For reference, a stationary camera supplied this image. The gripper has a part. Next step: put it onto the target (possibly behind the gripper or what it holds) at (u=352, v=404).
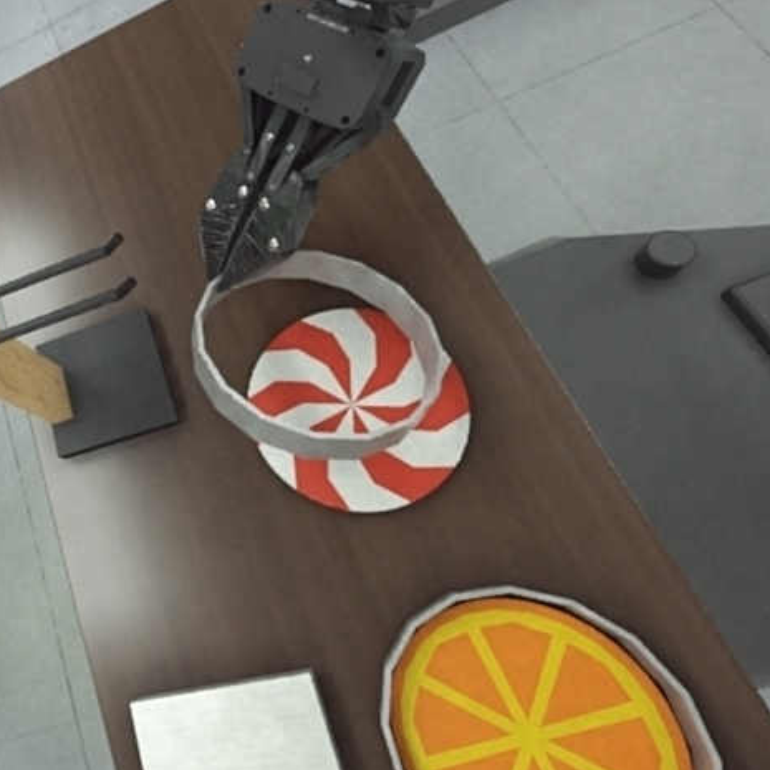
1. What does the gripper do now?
Tilt the part's top 18.3 deg left and 20.0 deg down in the image, pivoting on its lower end. Move the part 22.4 mm right and 24.1 mm down in the image. Then slide it straight on.
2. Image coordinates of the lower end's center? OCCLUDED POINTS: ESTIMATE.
(306,357)
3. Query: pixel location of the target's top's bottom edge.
(369,511)
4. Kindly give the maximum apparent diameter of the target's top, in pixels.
223
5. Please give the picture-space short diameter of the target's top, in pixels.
199
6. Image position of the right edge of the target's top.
(467,396)
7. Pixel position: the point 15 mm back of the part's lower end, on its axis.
(312,342)
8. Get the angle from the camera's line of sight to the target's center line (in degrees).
11.1
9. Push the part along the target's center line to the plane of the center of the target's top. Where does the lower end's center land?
(310,372)
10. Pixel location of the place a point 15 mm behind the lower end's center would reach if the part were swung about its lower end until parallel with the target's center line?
(305,351)
